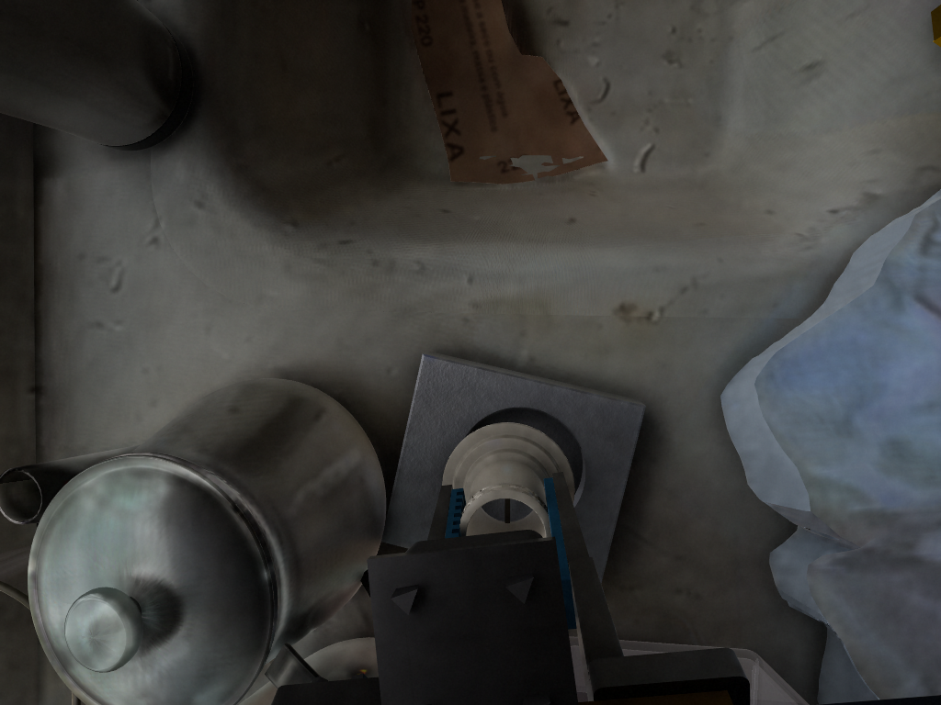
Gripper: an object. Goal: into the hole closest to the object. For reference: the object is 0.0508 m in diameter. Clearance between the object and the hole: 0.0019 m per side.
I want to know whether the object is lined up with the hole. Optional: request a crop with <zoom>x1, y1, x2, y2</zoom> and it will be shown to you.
<zoom>380, 360, 660, 640</zoom>
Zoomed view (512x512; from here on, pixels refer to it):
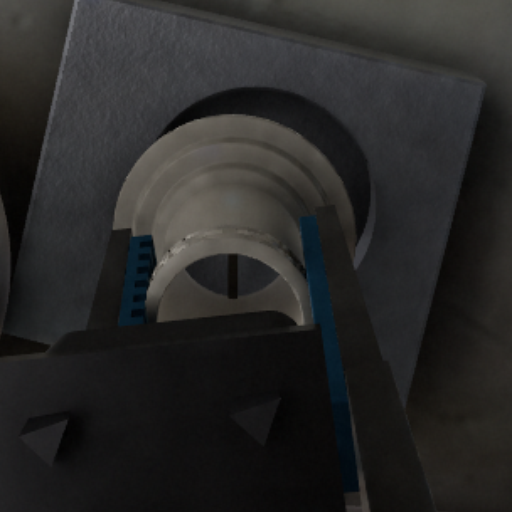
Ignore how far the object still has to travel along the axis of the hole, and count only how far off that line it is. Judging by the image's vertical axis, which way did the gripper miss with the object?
Down
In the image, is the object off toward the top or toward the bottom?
Bottom
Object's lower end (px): (233, 233)
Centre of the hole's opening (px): (256, 203)
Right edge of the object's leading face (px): (355, 236)
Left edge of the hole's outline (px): (138, 201)
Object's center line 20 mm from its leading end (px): (232, 262)
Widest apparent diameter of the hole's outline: 239 px
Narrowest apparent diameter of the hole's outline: 231 px
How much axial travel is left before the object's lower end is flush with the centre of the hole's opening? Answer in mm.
Unclear from nearly end-on: about 11 to 37 mm. A look from the side would settle it.
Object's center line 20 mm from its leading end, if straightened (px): (231, 263)
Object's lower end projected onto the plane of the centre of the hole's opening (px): (235, 206)
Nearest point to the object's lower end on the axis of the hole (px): (256, 231)
